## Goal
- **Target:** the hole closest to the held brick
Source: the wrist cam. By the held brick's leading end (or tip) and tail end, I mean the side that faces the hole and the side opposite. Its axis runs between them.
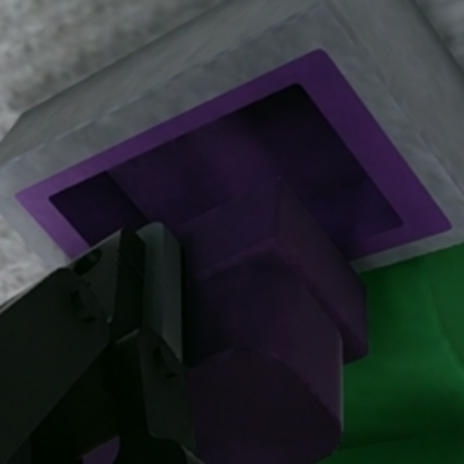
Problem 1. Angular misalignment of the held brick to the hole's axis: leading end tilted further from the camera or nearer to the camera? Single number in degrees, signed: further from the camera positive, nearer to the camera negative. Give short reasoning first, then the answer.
Leading end at (189, 297)
10 mm back along its center line: (183, 331)
If it were straight, that would be at (172, 333)
The difference has a component of 5.4 px nearer to the camera
At about 3.22 px/mm, that's 5.4 / 3.22 = 1.7 mm
Its tail end leans asin(1.7 / 10) = 10° that way, so its leading end points further from the camera
Answer: 10
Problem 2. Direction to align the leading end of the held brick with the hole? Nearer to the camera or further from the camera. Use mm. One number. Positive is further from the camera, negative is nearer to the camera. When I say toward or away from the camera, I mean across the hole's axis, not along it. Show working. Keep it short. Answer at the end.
Leading end at (189, 297), hole at (211, 210)
Gap along the axis ≈ 9.4 mm
Pushed straight in, it lands at (204, 265)
Its miss has a component of 52.6 px further from the camera
Scale that way ≈ 3.41 px/mm
Offset = 52.6 / 3.41 = 15.4 mm
Answer: -15.4
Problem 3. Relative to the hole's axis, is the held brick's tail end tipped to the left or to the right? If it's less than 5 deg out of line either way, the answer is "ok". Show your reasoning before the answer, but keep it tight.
Leading end at (189, 297)
10 mm back along its center line: (183, 331)
If it were straight, that would be at (172, 333)
The difference has a component of 9.1 px to the right
At about 5.26 px/mm, that's 9.1 / 5.26 = 1.7 mm
Its tail end leans asin(1.7 / 10) = 10° that way, so its leading end points to the left
Answer: Right
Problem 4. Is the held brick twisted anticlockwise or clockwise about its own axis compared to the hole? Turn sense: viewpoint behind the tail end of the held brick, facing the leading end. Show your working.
Across its leading end, its midline runs from (70, 352) to (325, 233)
Matched to the hole, that would run from (73, 355) to (323, 230)
So it's rolled about 2° clockwise
Answer: Clockwise
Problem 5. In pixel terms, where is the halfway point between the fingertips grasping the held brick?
(185, 342)
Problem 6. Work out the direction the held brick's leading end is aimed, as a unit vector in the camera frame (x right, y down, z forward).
[0.17, -0.55, 0.82]
